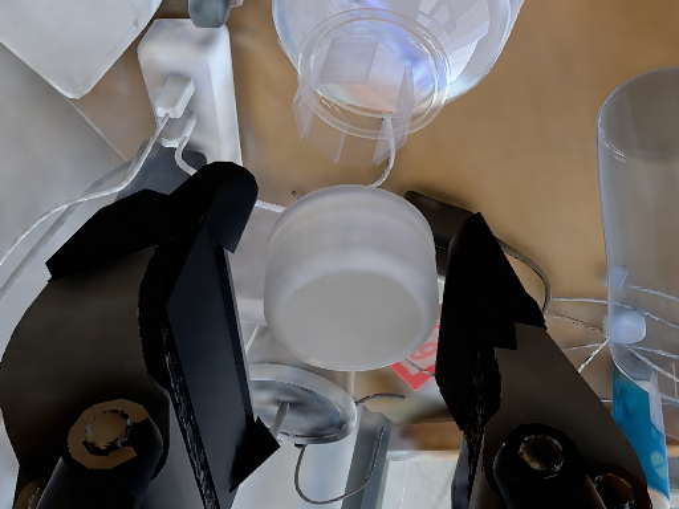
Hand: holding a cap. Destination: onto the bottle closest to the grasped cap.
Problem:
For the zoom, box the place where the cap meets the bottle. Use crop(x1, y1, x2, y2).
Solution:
crop(190, 10, 550, 370)
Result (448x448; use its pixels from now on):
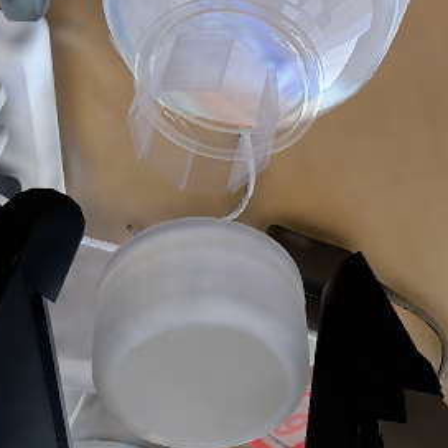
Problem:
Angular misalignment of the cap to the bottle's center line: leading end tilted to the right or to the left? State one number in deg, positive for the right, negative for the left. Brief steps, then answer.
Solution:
Leading end at (199, 297)
10 mm back along its center line: (200, 346)
If it were straight, that would be at (186, 352)
The difference has a component of 12.0 px to the right
At about 7.26 px/mm, that's 12.0 / 7.26 = 1.7 mm
Its rear end leans asin(1.7 / 10) = 10° that way, so its leading end points to the left
=> -10
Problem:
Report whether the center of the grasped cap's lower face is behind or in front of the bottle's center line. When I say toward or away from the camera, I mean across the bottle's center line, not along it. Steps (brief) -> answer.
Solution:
Leading end at (199, 297), bottle at (197, 141)
Gap along the axis ≈ 30.6 mm
Pushed straight on, it lands at (234, 157)
Its miss has a component of 5.6 px away from the viewer
Scale that way ≈ 4.58 px/mm
Offset = 5.6 / 4.58 = 1.2 mm
=> behind
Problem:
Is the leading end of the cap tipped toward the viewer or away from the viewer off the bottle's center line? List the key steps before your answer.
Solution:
Leading end at (199, 297)
10 mm back along its center line: (200, 346)
If it were straight, that would be at (186, 352)
The difference has a component of 7.1 px toward the viewer
At about 4.25 px/mm, that's 7.1 / 4.25 = 1.7 mm
Its rear end leans asin(1.7 / 10) = 10° that way, so its leading end points away from the viewer
=> away
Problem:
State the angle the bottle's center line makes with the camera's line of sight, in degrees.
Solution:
42 degrees
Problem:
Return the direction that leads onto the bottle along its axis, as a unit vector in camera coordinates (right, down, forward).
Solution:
[0.20, -0.76, 0.62]
